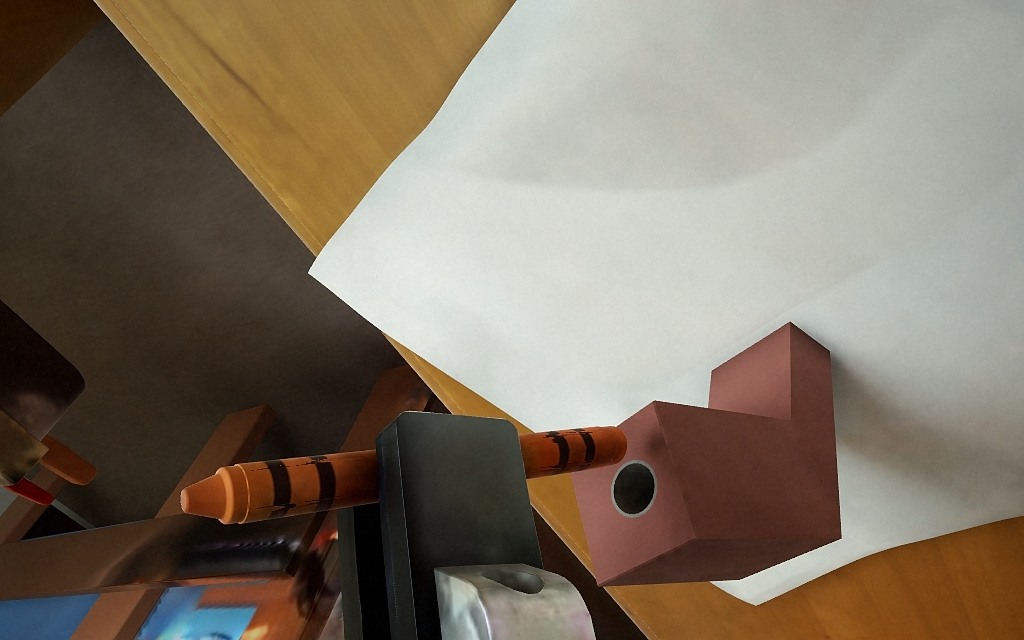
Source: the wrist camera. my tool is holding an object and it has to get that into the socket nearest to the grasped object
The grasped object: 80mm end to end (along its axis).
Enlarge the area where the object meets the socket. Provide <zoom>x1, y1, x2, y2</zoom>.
<zoom>490, 320, 780, 610</zoom>
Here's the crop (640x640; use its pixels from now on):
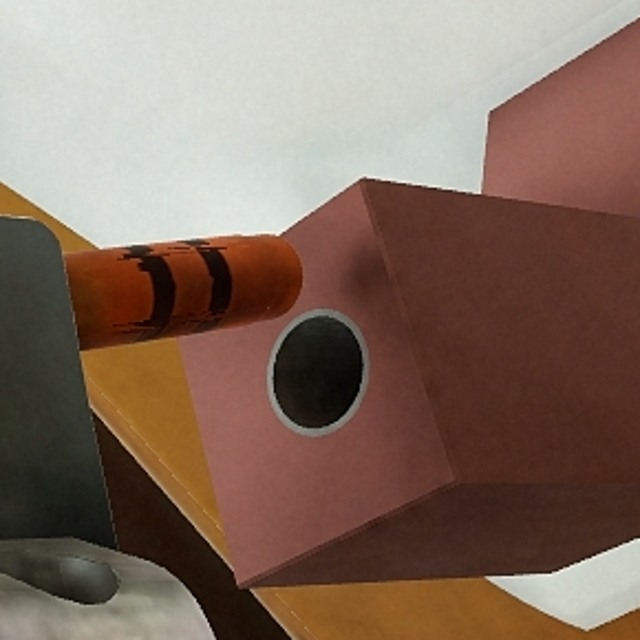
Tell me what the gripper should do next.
Tilt the object's back end 9° up in the image and 4° farther from the camera, pivoting on its leading end. Move the object 8.4 mm down in the image and 4.8 mm farther from the camera. Then guide it straight in.
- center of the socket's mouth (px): (316, 372)
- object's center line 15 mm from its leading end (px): (146, 293)
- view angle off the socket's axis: 46°
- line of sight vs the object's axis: 45°
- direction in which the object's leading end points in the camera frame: [0.78, 0.01, 0.62]
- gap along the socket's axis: 10.8 mm
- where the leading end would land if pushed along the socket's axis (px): (355, 284)
